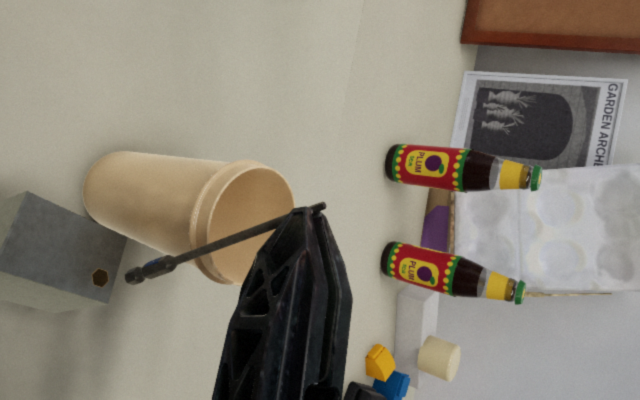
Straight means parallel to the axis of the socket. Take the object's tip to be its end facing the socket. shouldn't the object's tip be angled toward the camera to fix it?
yes

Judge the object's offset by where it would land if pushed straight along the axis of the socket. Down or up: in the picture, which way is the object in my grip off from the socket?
down

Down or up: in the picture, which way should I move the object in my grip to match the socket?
up

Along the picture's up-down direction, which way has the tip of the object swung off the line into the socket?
Downward

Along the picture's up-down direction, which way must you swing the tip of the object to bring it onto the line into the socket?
Upward

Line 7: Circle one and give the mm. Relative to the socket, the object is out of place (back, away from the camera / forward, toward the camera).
Back, away from the camera, 4.0 mm

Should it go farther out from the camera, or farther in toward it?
Farther in toward the camera, 4.0 mm.
